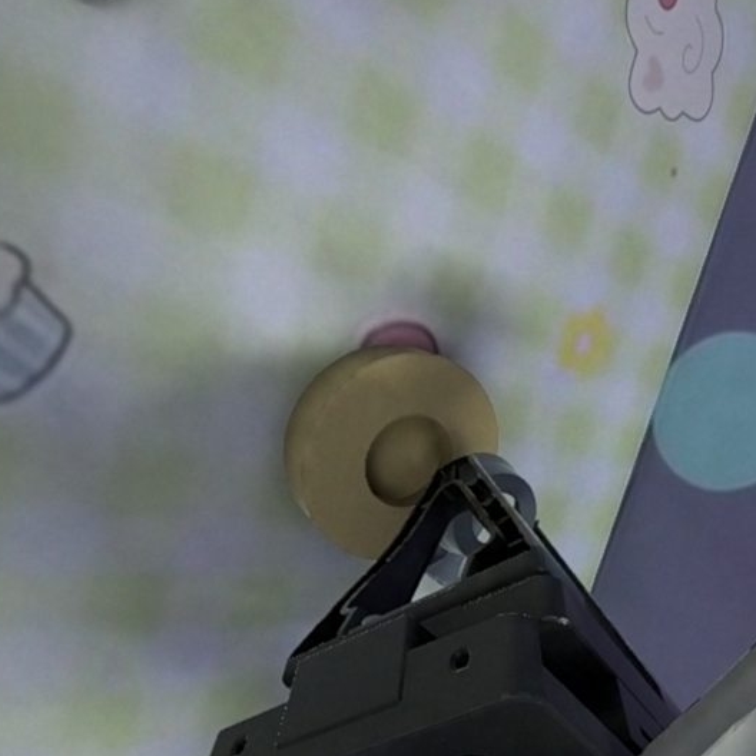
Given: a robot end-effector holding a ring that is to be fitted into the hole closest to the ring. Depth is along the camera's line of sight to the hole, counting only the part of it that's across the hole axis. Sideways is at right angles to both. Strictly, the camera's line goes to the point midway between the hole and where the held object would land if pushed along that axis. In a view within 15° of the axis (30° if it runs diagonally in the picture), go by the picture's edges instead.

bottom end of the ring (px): (474, 503)
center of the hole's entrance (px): (410, 461)
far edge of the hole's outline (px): (443, 483)
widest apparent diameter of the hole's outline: 98 px
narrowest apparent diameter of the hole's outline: 82 px
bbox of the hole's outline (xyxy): [364, 414, 452, 507]
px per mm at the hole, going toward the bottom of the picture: 2.6
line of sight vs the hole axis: 33°
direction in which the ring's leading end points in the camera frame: [-0.48, -0.25, 0.84]
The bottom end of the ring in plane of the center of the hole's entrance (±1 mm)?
no
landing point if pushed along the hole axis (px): (423, 469)
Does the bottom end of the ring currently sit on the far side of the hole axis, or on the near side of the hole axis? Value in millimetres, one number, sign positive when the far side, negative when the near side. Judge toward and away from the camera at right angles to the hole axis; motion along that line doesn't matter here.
7.1
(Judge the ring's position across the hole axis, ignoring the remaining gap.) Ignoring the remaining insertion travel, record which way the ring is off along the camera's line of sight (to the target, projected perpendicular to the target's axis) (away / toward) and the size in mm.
Away, 7.1 mm
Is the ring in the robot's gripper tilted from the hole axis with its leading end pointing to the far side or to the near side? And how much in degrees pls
7° to the far side
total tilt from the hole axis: 7°
